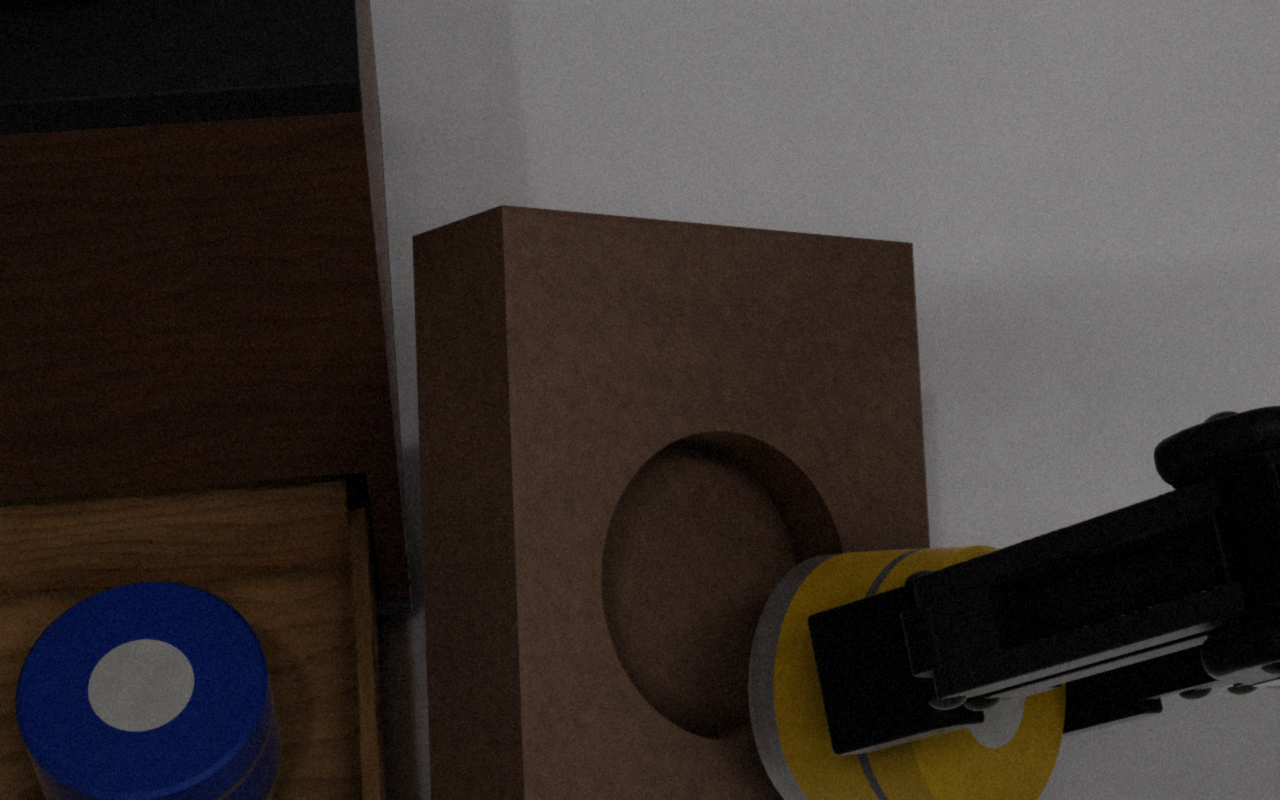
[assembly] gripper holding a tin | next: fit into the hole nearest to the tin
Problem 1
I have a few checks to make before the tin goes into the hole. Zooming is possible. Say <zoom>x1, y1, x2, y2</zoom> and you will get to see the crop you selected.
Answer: <zoom>480, 160, 1120, 800</zoom>
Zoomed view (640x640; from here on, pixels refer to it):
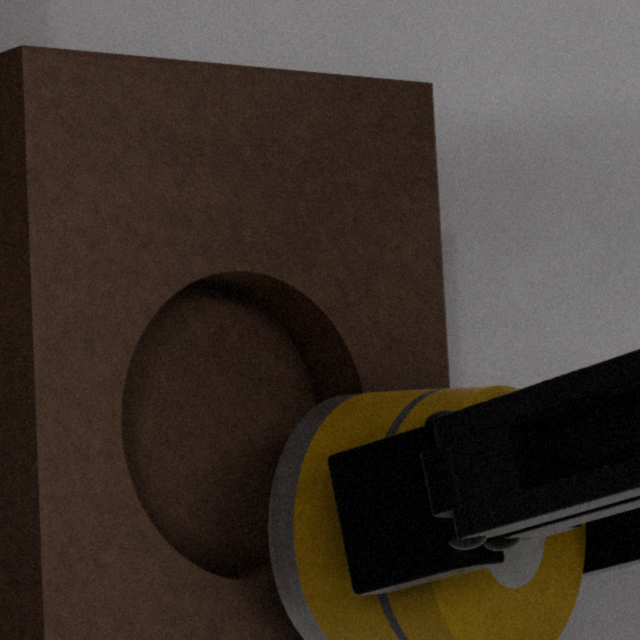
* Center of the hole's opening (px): (248, 424)
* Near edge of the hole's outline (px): (121, 430)
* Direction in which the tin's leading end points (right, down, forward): [-0.75, 0.08, 0.66]

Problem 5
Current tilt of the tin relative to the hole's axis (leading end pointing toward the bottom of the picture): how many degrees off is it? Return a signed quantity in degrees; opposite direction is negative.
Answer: -2

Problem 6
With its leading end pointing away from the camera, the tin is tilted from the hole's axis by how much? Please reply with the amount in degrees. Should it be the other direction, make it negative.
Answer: -13
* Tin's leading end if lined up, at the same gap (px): (285, 421)
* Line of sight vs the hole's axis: 38°

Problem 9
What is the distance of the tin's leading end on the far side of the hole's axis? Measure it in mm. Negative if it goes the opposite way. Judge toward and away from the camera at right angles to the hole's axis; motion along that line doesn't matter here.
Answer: 10

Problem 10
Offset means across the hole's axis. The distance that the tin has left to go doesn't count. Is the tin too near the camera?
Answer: No
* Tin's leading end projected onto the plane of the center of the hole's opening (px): (314, 529)
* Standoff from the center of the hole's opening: 8 mm
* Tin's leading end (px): (351, 528)
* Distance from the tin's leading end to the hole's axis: 19 mm
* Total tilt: 13°
